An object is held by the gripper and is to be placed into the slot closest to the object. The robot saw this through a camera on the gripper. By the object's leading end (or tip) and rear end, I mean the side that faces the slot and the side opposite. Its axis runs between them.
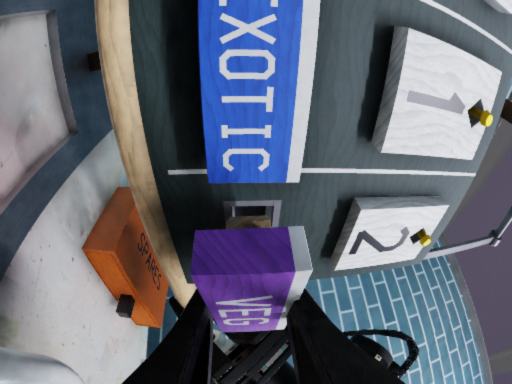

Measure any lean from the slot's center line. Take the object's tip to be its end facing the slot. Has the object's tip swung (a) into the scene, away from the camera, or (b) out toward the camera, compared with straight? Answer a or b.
b
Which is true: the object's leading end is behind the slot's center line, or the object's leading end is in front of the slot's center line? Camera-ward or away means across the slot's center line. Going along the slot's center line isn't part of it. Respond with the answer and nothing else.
in front
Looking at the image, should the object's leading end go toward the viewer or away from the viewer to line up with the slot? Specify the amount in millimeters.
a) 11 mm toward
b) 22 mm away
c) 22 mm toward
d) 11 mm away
d
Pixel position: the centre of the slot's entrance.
[251, 235]
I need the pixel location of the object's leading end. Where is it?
[248, 240]
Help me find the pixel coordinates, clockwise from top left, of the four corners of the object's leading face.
[228, 215], [267, 214], [264, 258], [234, 260]
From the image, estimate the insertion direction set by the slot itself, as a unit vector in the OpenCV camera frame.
[-0.06, -0.62, 0.79]
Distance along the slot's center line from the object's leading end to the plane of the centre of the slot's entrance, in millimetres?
13 mm
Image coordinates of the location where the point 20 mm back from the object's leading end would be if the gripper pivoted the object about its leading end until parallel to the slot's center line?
[250, 275]
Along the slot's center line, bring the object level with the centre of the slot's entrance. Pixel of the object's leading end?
[247, 221]
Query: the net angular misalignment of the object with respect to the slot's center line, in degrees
7
